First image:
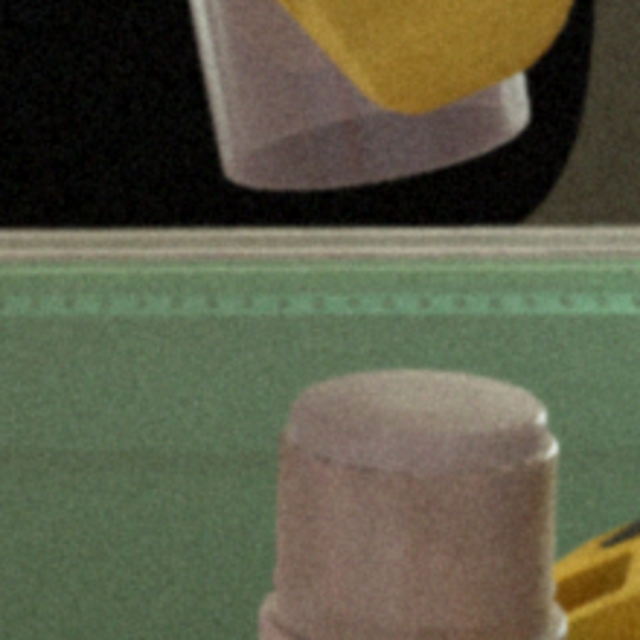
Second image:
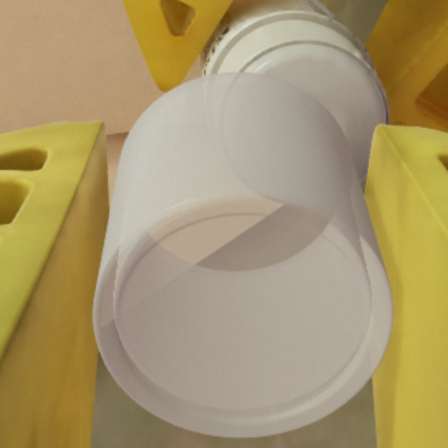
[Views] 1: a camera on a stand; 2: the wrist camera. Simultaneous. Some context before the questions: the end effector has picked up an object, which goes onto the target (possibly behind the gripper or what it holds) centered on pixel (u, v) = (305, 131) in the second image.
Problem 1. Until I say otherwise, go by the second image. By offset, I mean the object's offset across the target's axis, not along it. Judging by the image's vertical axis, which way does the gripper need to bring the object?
Up
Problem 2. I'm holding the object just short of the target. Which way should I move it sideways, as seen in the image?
Right.
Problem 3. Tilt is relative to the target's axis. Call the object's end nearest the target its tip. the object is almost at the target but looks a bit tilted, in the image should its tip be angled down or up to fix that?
its tip should be angled down.
